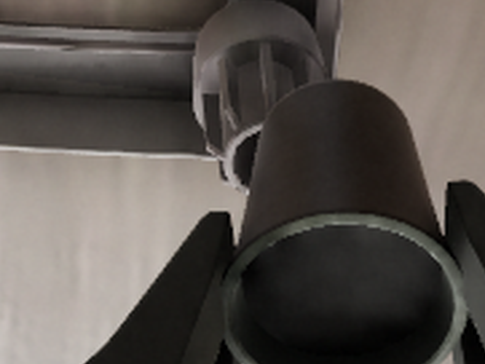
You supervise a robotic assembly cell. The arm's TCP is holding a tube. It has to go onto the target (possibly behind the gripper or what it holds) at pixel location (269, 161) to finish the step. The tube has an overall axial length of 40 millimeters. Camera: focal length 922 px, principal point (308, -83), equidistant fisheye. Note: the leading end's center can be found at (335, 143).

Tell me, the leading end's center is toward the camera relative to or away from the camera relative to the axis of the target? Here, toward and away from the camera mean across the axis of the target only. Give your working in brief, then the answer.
Leading end at (335, 143), target at (269, 161)
Gap along the axis ≈ 3.9 mm
Pushed straight on, it lands at (332, 131)
Its miss has a component of 17.6 px toward the camera
Scale that way ≈ 5.67 px/mm
Offset = 17.6 / 5.67 = 3.1 mm
Final answer: toward
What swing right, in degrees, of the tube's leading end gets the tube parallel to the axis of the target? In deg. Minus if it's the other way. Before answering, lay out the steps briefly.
Leading end at (335, 143)
30 mm back along its center line: (341, 263)
If it were straight, that would be at (368, 262)
The difference has a component of 27.6 px left
At about 8.43 px/mm, that's 27.6 / 8.43 = 3.3 mm
Its back end leans asin(3.3 / 30) = 6° that way, so its leading end points right
Final answer: -6
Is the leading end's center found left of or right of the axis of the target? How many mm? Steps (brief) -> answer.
Leading end at (335, 143), target at (269, 161)
Gap along the axis ≈ 3.9 mm
Pushed straight on, it lands at (332, 131)
Its miss has a component of 67.6 px right
Scale that way ≈ 6.6 px/mm
Offset = 67.6 / 6.6 = 10.2 mm
Final answer: right, 10.2 mm
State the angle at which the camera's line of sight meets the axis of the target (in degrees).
30°
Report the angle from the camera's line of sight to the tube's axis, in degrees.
29°
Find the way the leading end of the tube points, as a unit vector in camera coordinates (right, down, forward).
[0.00, -0.26, 0.97]
